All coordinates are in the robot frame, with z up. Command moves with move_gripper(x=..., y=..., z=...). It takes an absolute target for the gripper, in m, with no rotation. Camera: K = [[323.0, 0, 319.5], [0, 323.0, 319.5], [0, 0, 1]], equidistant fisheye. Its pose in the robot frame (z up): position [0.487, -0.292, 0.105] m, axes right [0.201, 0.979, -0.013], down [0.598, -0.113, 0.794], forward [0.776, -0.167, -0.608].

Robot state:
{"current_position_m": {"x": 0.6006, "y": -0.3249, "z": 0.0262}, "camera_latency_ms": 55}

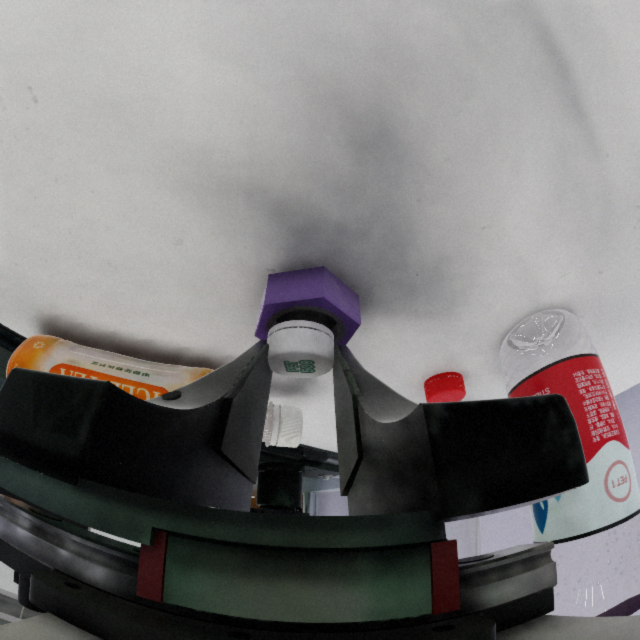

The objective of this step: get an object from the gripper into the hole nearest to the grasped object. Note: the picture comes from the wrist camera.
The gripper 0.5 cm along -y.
move_gripper(x=0.6006, y=-0.3299, z=0.0262)
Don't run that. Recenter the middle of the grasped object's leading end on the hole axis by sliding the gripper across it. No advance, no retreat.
move_gripper(x=0.6014, y=-0.3229, z=0.0262)
